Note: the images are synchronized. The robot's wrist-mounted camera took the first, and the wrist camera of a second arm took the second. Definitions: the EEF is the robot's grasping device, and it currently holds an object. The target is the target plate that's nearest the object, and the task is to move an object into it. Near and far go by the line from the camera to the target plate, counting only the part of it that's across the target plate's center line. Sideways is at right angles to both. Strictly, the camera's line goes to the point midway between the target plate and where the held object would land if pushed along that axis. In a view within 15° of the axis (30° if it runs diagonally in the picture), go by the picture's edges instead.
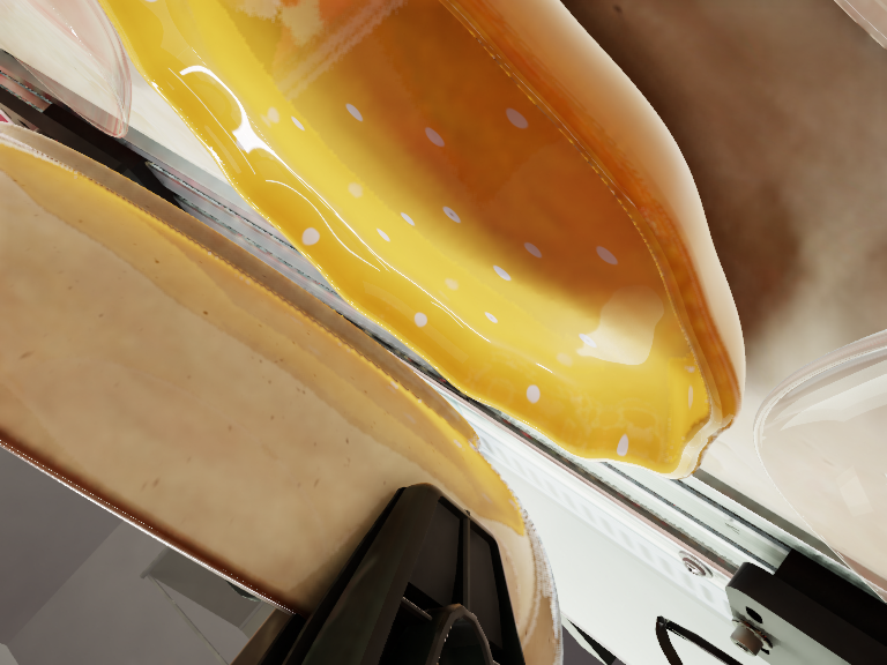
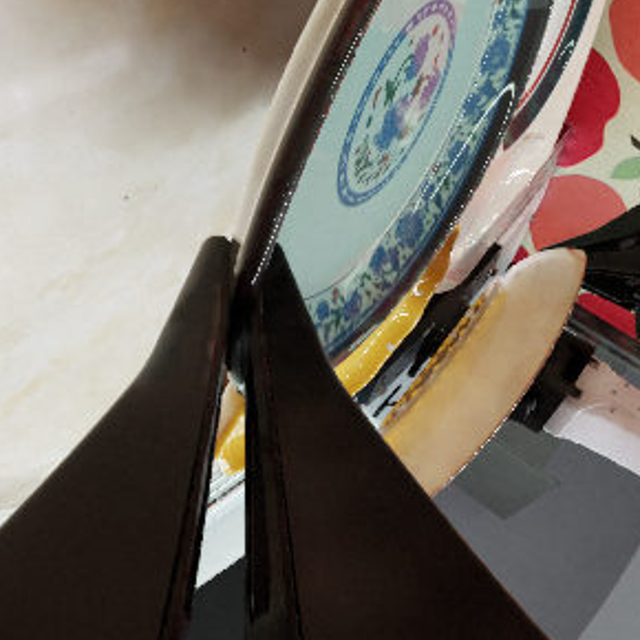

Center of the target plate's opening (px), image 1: (365, 200)
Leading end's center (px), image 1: (245, 302)
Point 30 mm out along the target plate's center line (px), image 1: (278, 291)
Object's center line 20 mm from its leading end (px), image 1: (185, 390)
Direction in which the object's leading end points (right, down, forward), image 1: [0.52, -0.83, 0.21]
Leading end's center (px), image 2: (437, 357)
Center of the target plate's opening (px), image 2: (351, 355)
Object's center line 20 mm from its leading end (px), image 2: (466, 376)
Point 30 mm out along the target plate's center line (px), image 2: (391, 387)
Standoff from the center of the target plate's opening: 40.5 mm
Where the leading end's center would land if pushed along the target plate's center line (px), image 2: (381, 315)
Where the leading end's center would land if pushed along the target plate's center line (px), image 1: (383, 159)

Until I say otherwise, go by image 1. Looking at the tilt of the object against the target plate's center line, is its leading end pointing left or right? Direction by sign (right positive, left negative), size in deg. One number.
-10

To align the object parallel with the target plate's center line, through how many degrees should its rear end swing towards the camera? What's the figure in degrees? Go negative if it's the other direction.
0

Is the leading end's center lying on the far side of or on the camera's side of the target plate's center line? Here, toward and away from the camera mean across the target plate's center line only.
Camera's side

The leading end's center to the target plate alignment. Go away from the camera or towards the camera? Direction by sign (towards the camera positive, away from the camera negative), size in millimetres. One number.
-29.6

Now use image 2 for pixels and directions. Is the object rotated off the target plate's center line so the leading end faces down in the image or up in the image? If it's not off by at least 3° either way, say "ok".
ok

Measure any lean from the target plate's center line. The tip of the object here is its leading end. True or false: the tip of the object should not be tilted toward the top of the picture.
False

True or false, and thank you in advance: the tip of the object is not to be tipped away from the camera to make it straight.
False
